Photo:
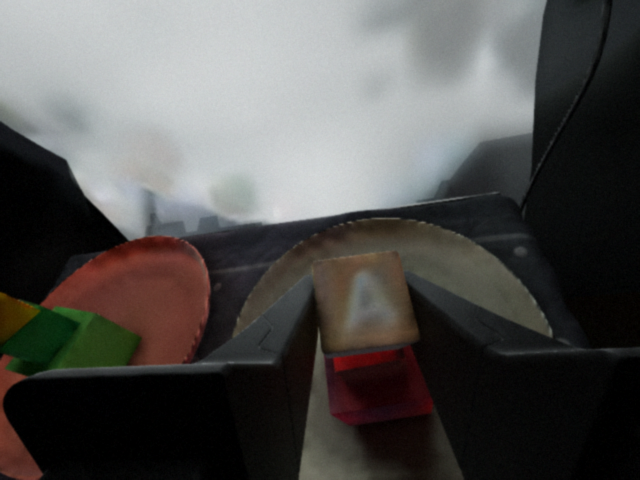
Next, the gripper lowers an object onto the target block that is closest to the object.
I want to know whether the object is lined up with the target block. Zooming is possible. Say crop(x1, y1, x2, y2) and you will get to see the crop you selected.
crop(280, 230, 450, 400)
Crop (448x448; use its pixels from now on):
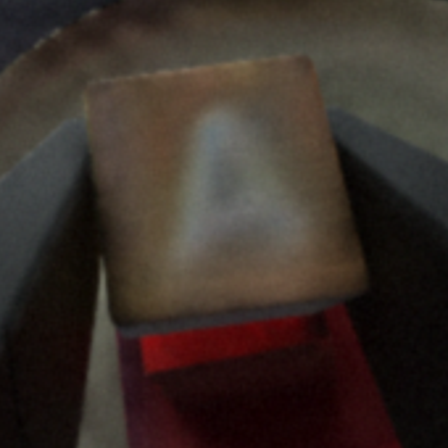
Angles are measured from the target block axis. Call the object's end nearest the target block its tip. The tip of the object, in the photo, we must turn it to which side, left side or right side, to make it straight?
right
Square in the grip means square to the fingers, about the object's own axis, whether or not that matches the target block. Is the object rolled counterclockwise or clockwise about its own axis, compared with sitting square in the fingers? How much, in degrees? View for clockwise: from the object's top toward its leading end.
Counterclockwise, 5°
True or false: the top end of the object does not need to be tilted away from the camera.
False
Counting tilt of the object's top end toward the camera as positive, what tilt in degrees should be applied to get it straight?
-16°
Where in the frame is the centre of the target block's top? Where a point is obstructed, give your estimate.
(218, 264)
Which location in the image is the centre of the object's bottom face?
(203, 224)
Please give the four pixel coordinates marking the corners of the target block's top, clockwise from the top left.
(121, 202), (283, 166), (333, 339), (144, 374)
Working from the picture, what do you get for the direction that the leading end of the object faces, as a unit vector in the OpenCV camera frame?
[0.06, 0.42, 0.91]
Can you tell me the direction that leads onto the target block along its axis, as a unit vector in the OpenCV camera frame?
[0.25, 0.60, 0.76]
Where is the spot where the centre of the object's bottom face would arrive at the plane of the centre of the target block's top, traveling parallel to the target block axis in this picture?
(218, 264)
